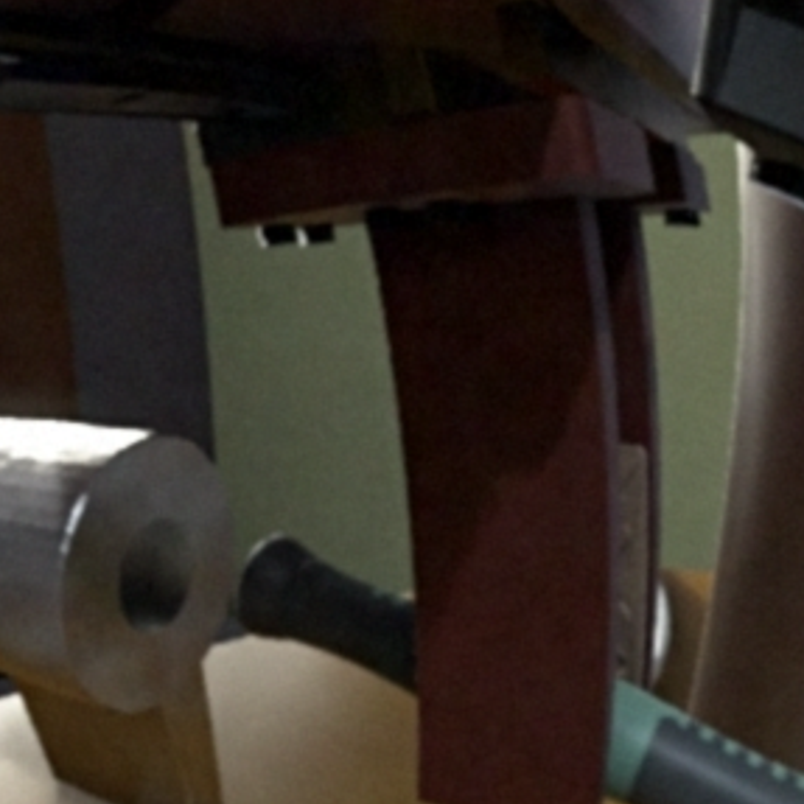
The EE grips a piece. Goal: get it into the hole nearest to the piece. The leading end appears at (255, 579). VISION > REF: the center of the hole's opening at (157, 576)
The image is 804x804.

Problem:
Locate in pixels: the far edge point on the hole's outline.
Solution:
(190, 583)
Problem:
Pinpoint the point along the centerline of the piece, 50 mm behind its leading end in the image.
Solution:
(574, 721)
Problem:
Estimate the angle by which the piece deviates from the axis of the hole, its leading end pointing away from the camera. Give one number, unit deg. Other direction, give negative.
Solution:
-3.3
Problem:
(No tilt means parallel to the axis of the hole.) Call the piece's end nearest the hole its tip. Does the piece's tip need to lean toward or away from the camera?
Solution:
It needs to lean away from the camera.
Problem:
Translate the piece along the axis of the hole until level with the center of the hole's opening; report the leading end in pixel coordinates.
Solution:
(203, 568)
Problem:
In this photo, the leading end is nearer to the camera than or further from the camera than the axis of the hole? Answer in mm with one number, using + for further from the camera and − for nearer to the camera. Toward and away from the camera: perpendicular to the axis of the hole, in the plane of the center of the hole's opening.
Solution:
11
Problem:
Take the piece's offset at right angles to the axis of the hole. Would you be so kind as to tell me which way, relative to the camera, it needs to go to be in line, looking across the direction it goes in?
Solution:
Toward the camera
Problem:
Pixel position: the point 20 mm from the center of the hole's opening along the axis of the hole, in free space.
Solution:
(275, 604)
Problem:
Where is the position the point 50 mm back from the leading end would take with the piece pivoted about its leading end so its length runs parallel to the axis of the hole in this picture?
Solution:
(589, 659)
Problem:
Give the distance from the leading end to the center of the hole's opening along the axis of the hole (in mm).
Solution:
9 mm
